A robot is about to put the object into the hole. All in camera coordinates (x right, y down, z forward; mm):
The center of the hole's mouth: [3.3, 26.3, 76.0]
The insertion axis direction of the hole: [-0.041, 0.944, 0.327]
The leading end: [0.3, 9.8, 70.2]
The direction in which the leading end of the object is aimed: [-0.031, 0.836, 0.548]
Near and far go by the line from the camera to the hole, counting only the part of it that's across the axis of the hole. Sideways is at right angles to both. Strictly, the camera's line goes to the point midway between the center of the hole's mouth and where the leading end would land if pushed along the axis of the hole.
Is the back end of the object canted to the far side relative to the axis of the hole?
no
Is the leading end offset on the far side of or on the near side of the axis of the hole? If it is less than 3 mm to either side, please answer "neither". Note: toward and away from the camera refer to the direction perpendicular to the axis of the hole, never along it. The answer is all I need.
neither
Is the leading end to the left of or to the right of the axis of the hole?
left
